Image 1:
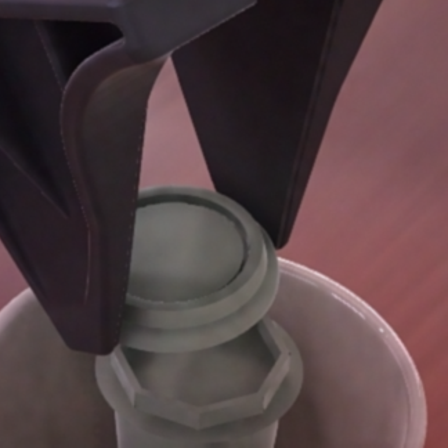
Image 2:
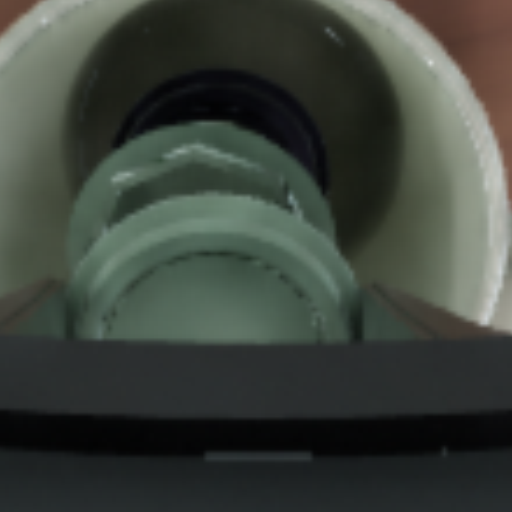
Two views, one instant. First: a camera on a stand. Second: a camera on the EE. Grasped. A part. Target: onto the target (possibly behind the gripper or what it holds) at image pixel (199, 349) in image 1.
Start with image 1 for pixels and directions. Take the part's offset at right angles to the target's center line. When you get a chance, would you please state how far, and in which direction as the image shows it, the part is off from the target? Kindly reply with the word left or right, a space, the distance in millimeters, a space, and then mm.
left 5.2 mm
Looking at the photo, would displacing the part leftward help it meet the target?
No
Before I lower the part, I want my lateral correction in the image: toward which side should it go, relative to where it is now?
The right.
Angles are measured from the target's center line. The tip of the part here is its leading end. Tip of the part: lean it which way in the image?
Left
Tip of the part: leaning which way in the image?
Right
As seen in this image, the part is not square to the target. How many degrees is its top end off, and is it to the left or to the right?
2.9 degrees, to the left
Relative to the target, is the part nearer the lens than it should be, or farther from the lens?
Farther
